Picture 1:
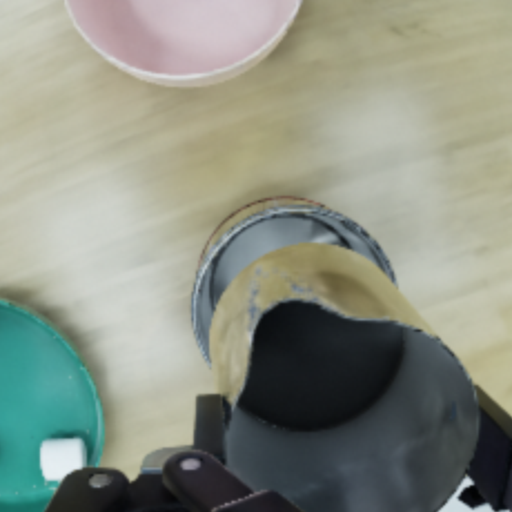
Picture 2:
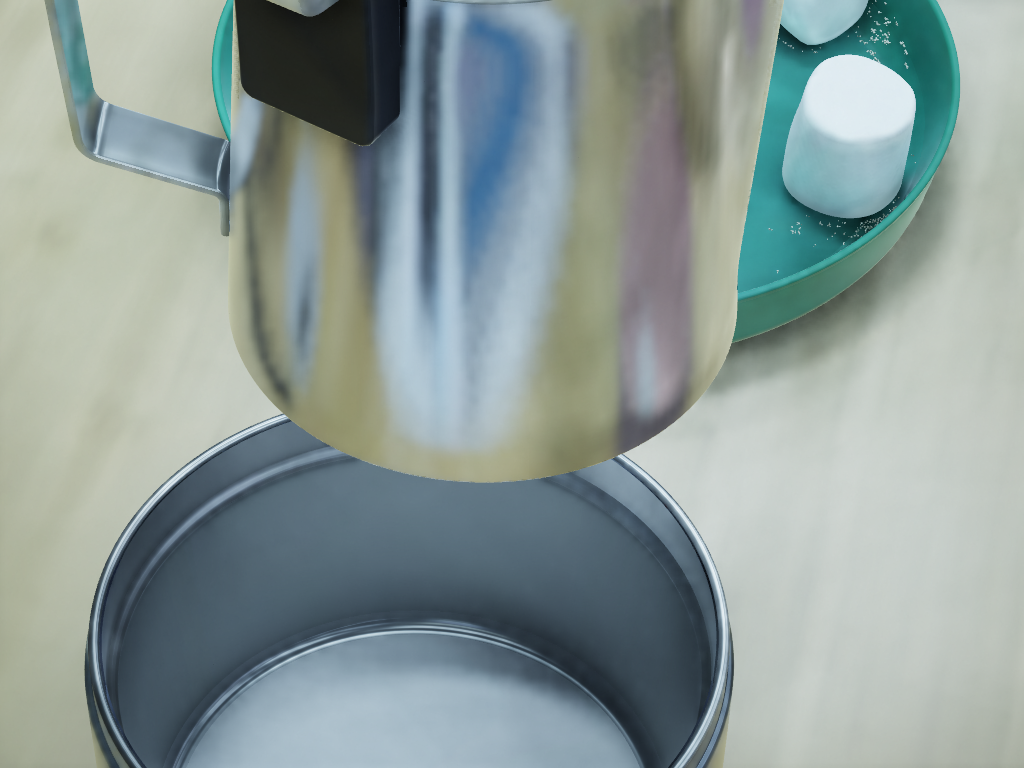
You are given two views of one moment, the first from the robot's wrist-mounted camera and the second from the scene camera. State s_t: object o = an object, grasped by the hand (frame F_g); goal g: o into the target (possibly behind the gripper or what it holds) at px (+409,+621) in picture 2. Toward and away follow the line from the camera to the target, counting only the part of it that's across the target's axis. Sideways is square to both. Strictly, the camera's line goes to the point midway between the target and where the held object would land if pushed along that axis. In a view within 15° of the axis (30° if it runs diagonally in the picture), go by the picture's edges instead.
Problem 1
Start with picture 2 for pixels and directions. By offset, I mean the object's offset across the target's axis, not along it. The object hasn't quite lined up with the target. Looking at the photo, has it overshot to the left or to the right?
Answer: It has overshot to the right.

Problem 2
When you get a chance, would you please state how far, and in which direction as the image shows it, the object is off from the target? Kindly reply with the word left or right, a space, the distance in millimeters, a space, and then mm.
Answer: right 12 mm

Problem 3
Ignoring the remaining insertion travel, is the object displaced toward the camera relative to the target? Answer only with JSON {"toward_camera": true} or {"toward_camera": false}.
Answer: {"toward_camera": true}

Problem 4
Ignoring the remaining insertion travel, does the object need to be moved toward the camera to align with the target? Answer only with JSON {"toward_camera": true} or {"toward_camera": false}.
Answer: {"toward_camera": false}
